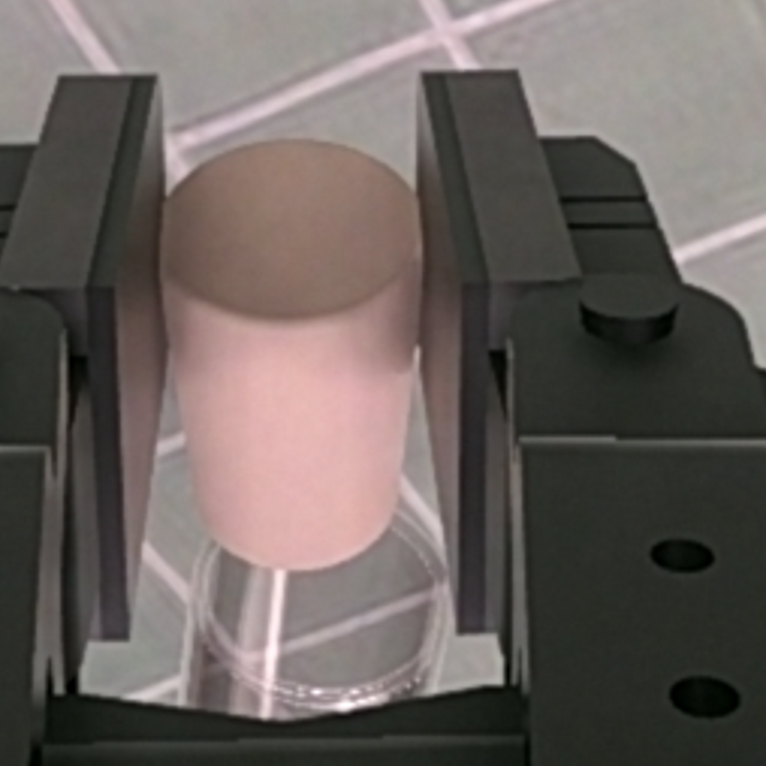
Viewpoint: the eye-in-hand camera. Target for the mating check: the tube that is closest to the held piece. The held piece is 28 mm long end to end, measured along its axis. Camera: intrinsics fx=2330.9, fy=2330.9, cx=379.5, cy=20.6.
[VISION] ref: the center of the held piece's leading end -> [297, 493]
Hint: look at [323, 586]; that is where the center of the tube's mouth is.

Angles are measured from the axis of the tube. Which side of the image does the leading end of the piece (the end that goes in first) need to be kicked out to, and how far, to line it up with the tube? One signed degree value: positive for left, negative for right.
7°
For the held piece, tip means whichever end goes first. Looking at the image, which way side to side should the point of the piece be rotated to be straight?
Left
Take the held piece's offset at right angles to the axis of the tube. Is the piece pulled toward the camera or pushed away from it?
pushed
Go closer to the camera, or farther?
Closer.
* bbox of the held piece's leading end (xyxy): [194, 415, 399, 576]
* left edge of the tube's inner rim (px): [207, 568]
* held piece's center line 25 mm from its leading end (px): [291, 255]
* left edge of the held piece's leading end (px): [195, 484]
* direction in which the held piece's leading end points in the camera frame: [-0.01, 0.78, 0.62]
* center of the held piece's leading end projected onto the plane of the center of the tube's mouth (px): [295, 503]
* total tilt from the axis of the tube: 7 degrees
